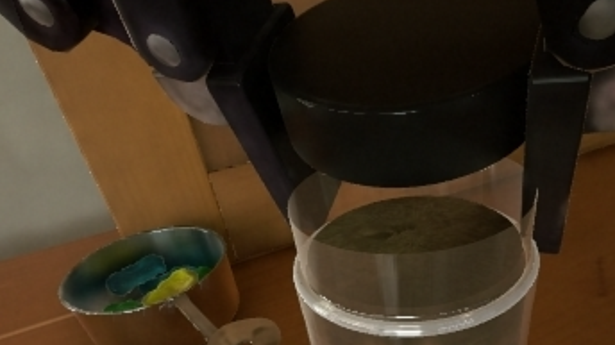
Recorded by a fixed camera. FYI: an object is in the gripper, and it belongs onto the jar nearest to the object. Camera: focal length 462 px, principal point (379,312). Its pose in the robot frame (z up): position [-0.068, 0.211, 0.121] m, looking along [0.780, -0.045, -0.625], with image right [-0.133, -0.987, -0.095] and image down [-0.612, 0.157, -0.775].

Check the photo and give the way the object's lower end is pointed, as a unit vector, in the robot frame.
[0.25, -0.08, -0.96]
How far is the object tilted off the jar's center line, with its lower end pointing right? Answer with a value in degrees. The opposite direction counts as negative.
2.0
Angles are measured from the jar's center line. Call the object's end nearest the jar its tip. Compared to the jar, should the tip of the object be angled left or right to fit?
Left.
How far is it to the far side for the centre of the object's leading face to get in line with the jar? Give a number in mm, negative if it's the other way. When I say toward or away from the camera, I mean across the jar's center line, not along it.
-15.7
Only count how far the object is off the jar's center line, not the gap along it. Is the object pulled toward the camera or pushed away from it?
pushed
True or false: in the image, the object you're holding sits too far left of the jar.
False
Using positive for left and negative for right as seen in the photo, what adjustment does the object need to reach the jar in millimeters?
+1.2 mm
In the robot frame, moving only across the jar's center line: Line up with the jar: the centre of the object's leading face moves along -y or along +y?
+y
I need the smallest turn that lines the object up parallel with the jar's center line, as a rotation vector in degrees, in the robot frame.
[5, 15, 0]
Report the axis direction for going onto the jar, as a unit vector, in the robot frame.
[0.00, 0.00, -1.00]
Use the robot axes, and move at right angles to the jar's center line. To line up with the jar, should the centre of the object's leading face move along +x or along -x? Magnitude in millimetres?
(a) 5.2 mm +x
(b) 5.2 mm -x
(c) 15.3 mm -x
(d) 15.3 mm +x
c
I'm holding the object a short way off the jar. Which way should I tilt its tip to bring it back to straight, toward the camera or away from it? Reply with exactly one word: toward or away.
toward
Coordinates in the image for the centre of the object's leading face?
(411,105)
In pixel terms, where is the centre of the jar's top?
(412,242)
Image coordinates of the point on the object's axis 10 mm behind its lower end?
(406,46)
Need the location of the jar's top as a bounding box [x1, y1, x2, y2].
[309, 195, 521, 307]
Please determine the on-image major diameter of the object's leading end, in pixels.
257 px
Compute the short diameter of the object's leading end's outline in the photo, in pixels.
142 px
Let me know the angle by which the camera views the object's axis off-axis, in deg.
59.7 deg
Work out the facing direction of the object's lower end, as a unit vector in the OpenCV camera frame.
[0.14, 0.58, 0.80]
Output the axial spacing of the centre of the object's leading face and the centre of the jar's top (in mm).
18.4 mm
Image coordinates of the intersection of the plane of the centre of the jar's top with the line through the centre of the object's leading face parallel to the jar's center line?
(416,201)
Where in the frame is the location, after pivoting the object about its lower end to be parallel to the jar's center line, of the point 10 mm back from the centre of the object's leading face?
(408,41)
